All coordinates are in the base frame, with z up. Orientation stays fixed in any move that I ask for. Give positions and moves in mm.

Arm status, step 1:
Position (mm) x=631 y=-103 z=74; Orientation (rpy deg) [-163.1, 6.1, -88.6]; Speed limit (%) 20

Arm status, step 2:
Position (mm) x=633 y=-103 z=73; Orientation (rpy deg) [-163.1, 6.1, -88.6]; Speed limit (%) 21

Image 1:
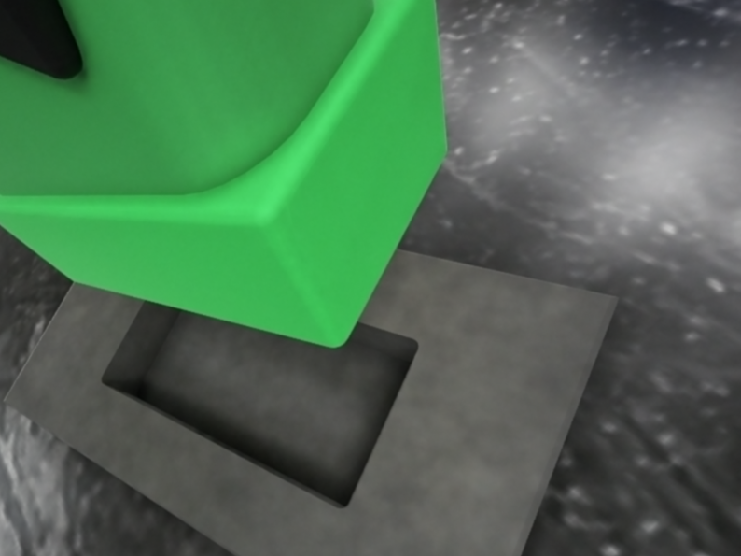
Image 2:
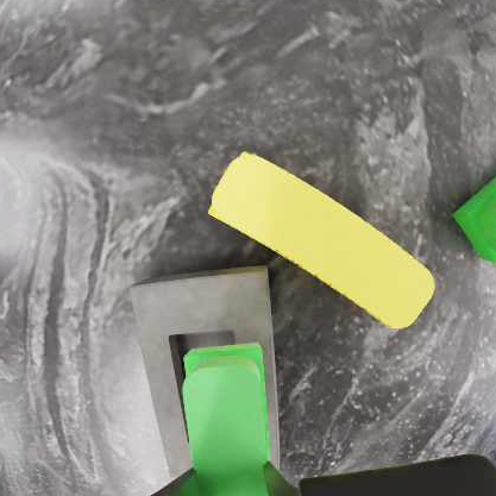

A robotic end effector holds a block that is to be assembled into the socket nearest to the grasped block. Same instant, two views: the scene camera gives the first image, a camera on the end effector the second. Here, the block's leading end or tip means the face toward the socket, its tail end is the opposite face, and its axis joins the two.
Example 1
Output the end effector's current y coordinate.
-103 mm

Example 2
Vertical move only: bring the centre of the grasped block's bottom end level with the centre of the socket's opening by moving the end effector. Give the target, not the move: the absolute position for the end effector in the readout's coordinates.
x=633 y=-103 z=49
